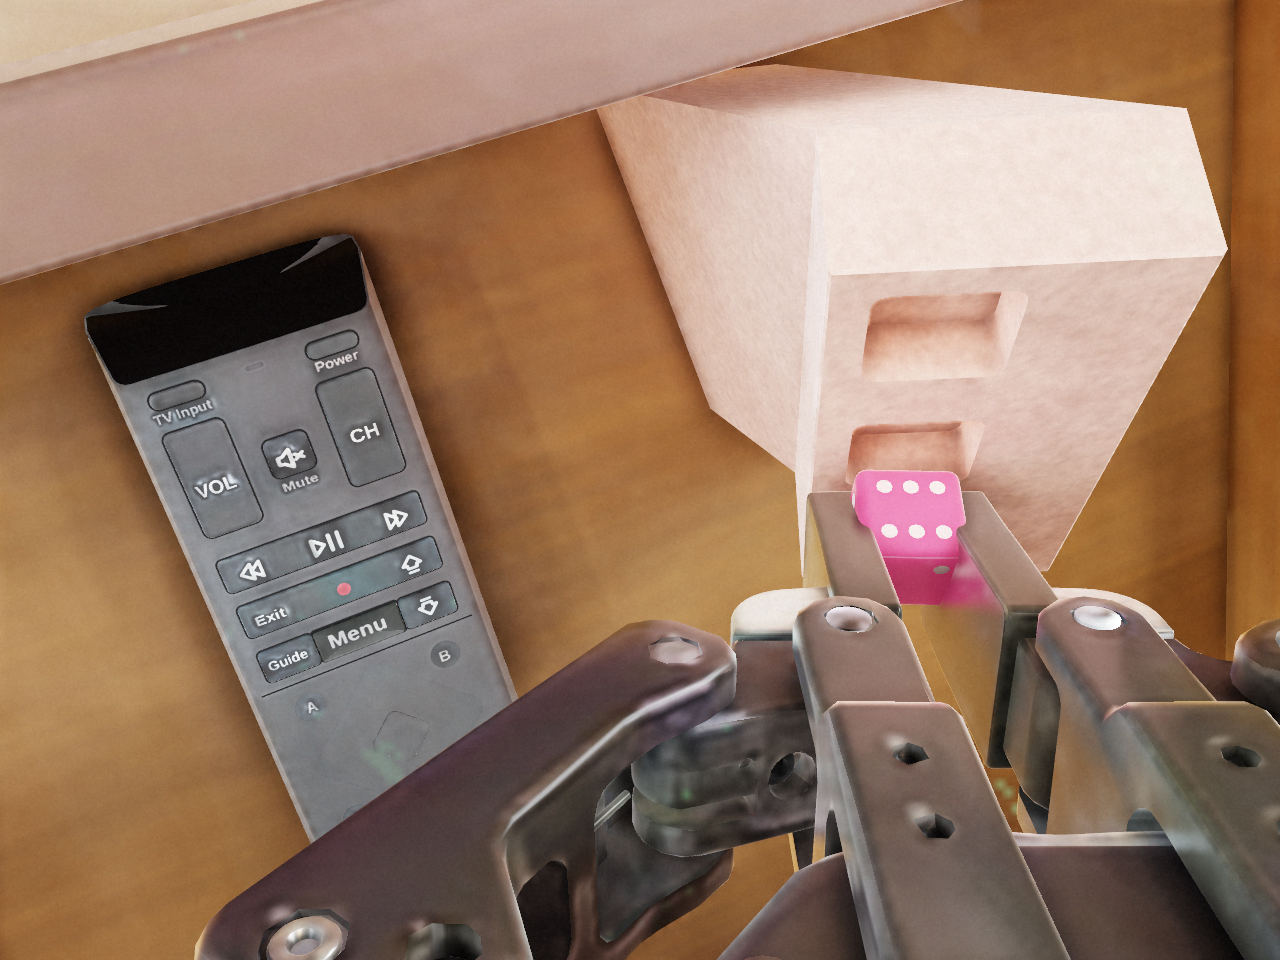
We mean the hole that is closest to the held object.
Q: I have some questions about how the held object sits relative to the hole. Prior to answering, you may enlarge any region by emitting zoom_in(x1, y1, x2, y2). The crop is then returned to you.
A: zoom_in(780, 380, 1080, 680)
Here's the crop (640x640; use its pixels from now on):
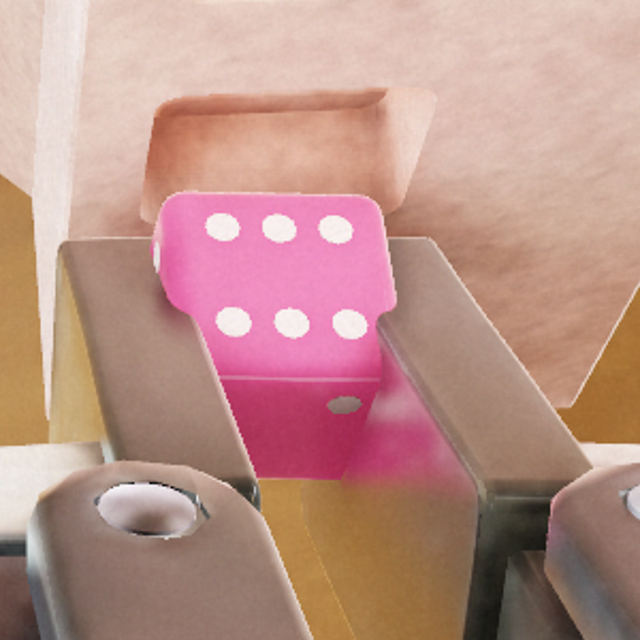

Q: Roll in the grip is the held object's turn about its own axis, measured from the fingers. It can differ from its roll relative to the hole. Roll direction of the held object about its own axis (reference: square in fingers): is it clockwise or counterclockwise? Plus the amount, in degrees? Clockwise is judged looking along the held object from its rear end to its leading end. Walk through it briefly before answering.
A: Across its leading end, its midline runs from [144, 243] to [359, 248]
Square in the fingers, that would run from [144, 245] to [360, 246]
So it's rolled about 2° clockwise
Answer: 2° clockwise

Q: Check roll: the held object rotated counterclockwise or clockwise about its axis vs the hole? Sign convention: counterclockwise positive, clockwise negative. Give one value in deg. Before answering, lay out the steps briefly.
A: Across its leading end, its midline runs from [144, 243] to [359, 248]
Matched to the hole, that would run from [143, 249] to [361, 242]
So it's rolled about 5° clockwise
Answer: -5

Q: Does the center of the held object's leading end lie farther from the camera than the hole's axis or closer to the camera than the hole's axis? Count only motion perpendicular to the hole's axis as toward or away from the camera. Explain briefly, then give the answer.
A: Leading end at [252, 245], hole at [282, 159]
Gap along the axis ≈ 4.2 mm
Pushed straight in, it lands at [245, 189]
Its miss has a component of 25.6 px farther from the camera
Scale that way ≈ 7.19 px/mm
Offset = 25.6 / 7.19 = 3.6 mm
Answer: Farther

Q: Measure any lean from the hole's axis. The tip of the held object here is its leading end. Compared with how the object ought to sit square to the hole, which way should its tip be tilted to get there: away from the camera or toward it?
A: Toward it

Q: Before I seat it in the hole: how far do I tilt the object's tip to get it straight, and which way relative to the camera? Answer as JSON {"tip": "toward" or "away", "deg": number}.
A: {"tip": "toward", "deg": 8}

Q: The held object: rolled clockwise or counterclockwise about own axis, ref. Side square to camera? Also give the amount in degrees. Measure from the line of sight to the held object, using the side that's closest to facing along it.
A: 15° clockwise

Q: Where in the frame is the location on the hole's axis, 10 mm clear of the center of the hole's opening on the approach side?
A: [298, 299]

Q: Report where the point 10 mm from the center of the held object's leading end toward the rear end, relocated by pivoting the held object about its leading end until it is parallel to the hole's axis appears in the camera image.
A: [267, 386]

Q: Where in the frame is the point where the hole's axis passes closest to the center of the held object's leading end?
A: [289, 216]
